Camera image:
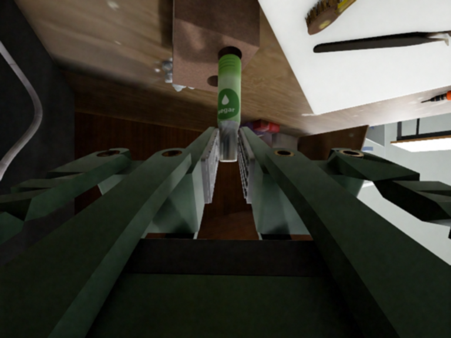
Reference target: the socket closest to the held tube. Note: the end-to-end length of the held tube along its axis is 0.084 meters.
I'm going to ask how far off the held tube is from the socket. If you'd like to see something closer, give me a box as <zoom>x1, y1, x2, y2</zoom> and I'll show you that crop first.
<zoom>160, 10, 320, 170</zoom>
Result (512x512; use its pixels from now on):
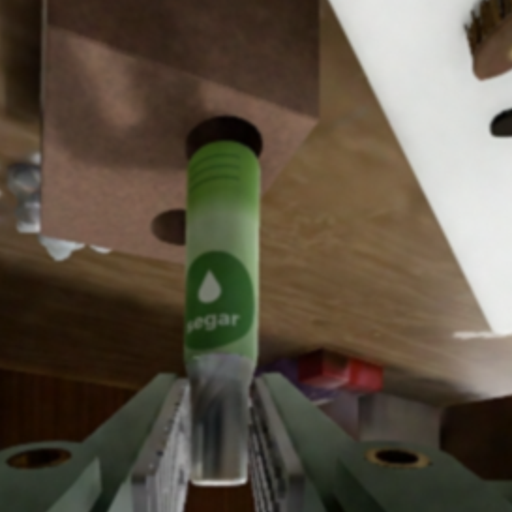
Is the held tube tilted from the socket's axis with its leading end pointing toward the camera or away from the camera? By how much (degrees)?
away, 0.9°
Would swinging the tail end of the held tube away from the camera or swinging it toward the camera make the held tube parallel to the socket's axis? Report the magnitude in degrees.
away, 0.9°
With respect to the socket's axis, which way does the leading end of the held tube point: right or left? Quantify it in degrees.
left, 0.3°
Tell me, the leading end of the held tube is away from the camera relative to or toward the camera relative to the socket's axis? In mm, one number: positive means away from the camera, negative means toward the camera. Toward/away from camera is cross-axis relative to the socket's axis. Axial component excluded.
-2.9
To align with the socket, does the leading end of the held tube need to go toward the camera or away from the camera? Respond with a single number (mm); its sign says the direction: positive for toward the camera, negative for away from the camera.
-2.9
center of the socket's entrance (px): (223, 148)
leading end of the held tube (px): (223, 166)
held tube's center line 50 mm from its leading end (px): (223, 354)
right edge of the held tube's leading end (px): (259, 165)
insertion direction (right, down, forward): [0.00, -1.00, 0.00]
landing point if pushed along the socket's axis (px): (223, 139)
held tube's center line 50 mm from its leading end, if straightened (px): (222, 355)
